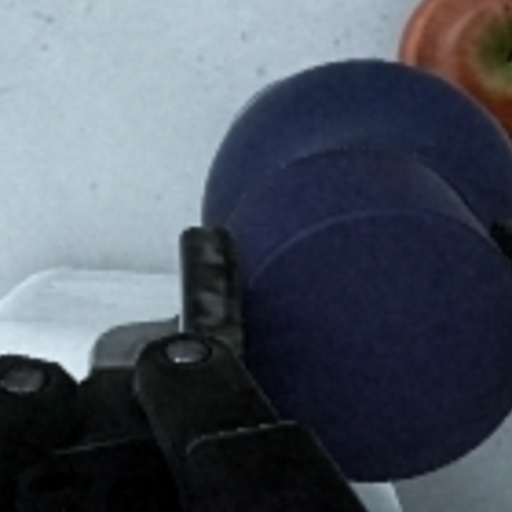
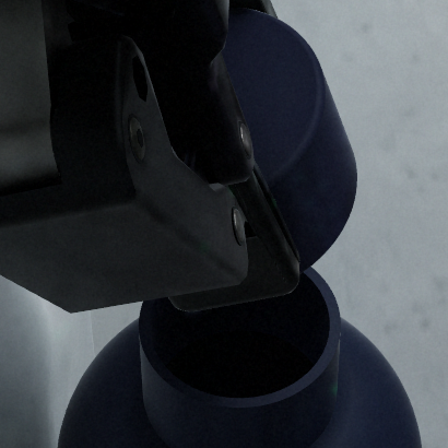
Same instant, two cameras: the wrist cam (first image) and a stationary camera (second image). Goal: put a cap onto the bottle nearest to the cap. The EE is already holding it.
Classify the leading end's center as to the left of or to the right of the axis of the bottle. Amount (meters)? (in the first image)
0.0101 m left
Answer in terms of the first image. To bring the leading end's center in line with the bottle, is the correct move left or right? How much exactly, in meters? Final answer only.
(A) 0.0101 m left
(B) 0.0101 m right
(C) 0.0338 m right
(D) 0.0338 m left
B
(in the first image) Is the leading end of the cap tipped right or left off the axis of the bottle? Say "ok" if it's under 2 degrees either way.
left
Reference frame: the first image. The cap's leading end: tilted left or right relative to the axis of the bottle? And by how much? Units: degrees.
5 degrees left
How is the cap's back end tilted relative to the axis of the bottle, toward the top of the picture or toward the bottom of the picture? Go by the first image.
down
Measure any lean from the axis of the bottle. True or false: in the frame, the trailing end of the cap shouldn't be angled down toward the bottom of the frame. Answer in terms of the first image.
True
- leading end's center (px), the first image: (345, 271)
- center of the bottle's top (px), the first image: (390, 251)
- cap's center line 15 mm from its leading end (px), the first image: (362, 312)
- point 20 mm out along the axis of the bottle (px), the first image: (406, 269)
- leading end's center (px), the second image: (240, 195)
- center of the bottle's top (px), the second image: (239, 322)
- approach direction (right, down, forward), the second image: [-0.04, 0.62, 0.78]
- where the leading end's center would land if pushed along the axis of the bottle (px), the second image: (240, 277)
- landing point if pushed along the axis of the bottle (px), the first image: (333, 249)
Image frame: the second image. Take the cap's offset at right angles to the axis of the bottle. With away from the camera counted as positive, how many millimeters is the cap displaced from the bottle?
10.1 mm
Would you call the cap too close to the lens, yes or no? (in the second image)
No
